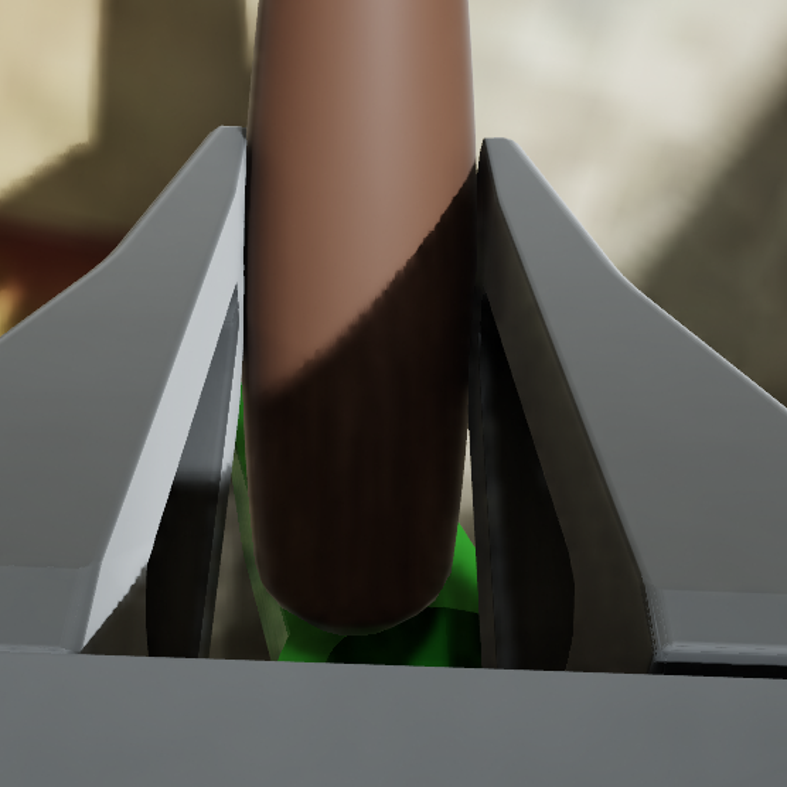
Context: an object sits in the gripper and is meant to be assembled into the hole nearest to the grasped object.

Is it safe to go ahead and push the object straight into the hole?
No. Tilt the object's rear end 6° left, pivoting on its leading end. Move the object 6.7 mm right and 4.6 mm to the near side. Then push it straight in.

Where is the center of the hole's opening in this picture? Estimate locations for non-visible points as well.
(426, 676)

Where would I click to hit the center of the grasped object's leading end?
(353, 599)

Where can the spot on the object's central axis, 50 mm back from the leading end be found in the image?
(361, 147)

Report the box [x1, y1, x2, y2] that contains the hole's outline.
[319, 607, 534, 753]

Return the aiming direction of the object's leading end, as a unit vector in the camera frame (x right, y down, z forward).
[-0.02, 0.88, 0.47]

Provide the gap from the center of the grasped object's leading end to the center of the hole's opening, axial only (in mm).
7.2 mm
